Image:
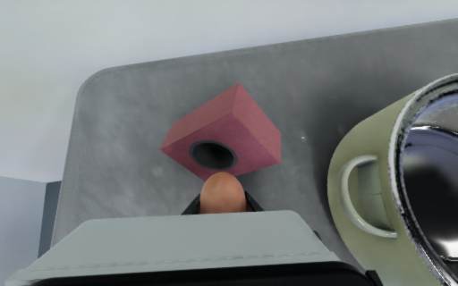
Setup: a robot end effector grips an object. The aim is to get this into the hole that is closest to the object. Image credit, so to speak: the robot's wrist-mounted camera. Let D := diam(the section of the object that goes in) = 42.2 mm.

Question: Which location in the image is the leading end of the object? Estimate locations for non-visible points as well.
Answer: (221, 172)
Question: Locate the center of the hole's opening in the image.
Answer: (213, 156)
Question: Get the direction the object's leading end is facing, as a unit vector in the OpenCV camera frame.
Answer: [-0.05, -0.89, 0.46]
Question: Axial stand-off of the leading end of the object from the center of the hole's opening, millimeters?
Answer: 16.5 mm
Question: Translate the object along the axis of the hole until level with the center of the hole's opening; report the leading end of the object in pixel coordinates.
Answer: (224, 159)
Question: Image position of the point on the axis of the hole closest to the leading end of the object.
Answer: (209, 169)
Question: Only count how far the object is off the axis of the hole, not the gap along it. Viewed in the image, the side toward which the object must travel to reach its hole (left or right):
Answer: Left
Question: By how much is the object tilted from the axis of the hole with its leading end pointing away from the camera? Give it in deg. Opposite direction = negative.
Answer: -11
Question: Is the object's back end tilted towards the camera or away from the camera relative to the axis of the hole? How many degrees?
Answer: away, 11°
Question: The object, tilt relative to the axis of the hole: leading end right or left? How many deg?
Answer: left, 14°
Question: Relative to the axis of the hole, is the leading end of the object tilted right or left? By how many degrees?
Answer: left, 14°
